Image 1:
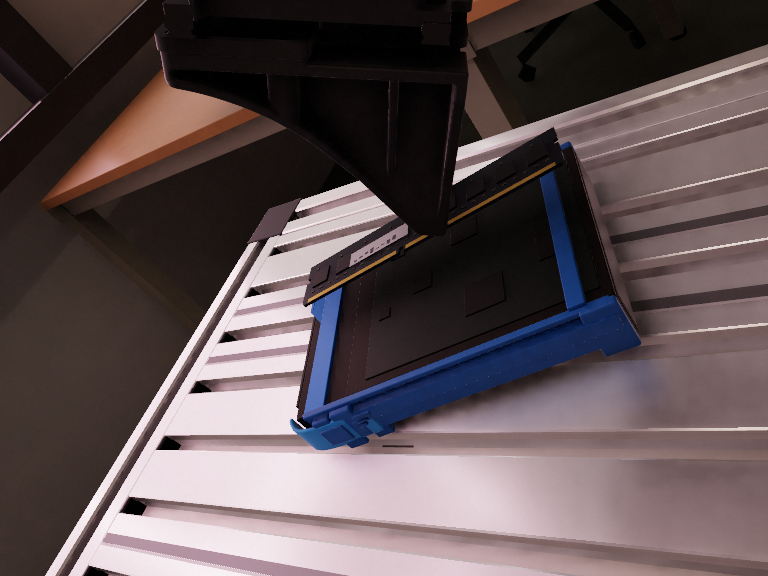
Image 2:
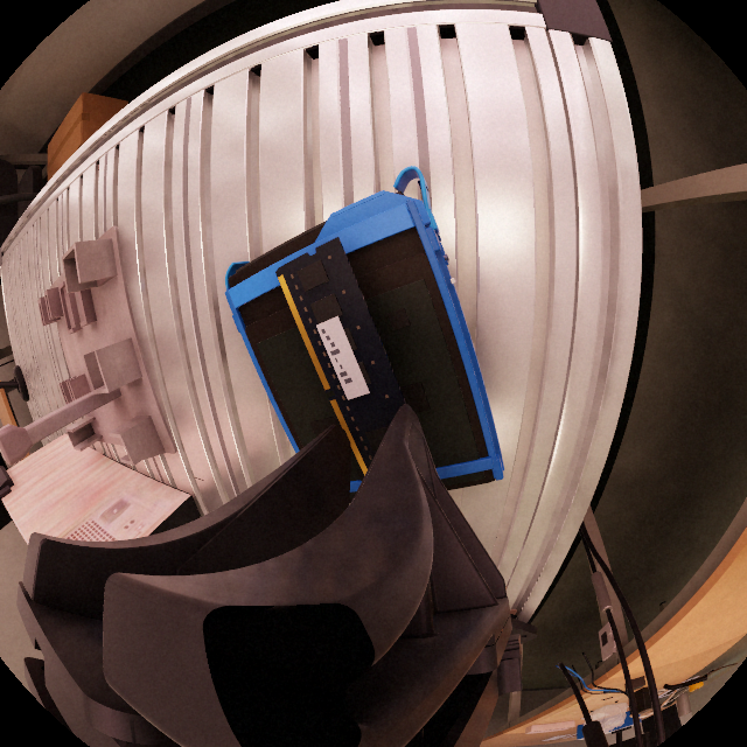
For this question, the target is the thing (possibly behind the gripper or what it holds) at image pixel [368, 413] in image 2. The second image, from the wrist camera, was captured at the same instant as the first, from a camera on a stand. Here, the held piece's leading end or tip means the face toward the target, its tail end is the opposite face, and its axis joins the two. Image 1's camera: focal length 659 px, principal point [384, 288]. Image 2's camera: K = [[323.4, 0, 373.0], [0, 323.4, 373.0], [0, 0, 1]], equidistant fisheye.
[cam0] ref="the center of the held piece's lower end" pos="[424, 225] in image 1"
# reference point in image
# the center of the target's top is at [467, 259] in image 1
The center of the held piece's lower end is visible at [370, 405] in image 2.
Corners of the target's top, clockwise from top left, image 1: [378, 236], [561, 144], [602, 294], [361, 388]
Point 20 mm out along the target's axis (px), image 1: [444, 228]
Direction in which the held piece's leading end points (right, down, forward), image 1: [0.59, 0.65, 0.48]
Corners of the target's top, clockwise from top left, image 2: [247, 347], [436, 273], [496, 477], [324, 503]
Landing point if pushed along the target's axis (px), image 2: [381, 388]
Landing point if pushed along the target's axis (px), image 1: [446, 253]

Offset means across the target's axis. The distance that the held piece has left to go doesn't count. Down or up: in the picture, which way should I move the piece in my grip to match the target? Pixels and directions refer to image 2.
down

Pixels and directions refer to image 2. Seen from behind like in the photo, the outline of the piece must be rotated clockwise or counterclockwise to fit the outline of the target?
clockwise

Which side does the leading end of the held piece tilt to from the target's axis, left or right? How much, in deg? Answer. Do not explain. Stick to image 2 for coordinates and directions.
1.6° left

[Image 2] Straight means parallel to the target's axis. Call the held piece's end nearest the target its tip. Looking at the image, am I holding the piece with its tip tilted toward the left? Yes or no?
Yes

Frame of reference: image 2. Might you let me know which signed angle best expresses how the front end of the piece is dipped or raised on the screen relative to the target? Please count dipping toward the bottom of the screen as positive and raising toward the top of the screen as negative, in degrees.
+3.2°

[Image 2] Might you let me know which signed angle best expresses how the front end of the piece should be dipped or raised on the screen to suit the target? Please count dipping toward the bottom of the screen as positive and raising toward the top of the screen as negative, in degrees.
-3.2°

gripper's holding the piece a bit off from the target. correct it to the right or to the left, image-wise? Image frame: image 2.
to the left

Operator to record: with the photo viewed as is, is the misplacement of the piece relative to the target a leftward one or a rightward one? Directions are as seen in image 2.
Rightward
